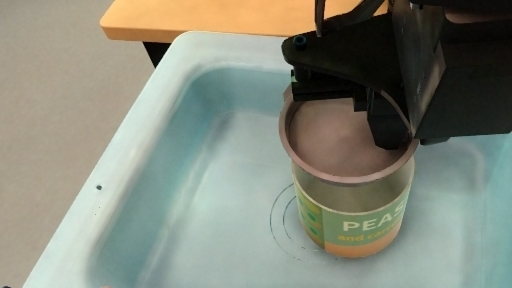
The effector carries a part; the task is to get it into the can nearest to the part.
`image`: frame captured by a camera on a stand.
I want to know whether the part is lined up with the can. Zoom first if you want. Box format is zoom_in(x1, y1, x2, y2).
zoom_in(250, 58, 480, 288)
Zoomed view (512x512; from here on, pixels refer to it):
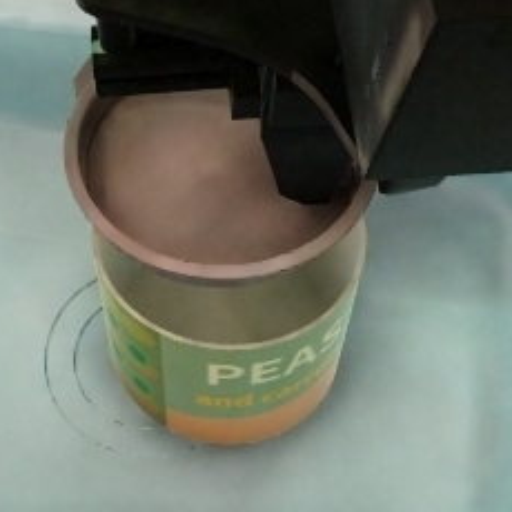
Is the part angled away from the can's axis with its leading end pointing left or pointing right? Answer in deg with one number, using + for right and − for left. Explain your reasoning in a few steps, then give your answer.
Leading end at (215, 169)
10 mm back along its center line: (217, 143)
If it were straight, that would be at (216, 141)
The difference has a component of 1.2 px right
At about 4.75 px/mm, that's 1.2 / 4.75 = 0.3 mm
Its back end leans asin(0.3 / 10) = 2° that way, so its leading end points left
=> -2
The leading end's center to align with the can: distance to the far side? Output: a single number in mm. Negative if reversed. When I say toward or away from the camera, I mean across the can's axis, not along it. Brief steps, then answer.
Leading end at (215, 169), can at (225, 229)
Gap along the axis ≈ 17.5 mm
Pushed straight in, it lands at (214, 214)
Its miss has a component of 14.3 px to the far side
Scale that way ≈ 3.47 px/mm
Offset = 14.3 / 3.47 = 4.1 mm
=> -4.1
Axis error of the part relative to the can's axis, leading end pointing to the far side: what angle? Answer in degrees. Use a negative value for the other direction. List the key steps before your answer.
If it were straight, the part would be seen about 38° from end-on
It's seen about 35° from end-on
Its back end leans 38 - 35 = 3° to the near side, so its leading end points to the far side
=> 3
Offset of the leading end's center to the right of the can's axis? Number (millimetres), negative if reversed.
-2.5
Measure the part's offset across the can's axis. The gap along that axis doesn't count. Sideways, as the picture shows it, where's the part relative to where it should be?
Too far left
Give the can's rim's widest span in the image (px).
264
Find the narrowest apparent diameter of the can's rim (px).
214
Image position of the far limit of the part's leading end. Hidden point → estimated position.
(218, 68)
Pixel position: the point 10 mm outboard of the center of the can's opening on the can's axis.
(226, 204)
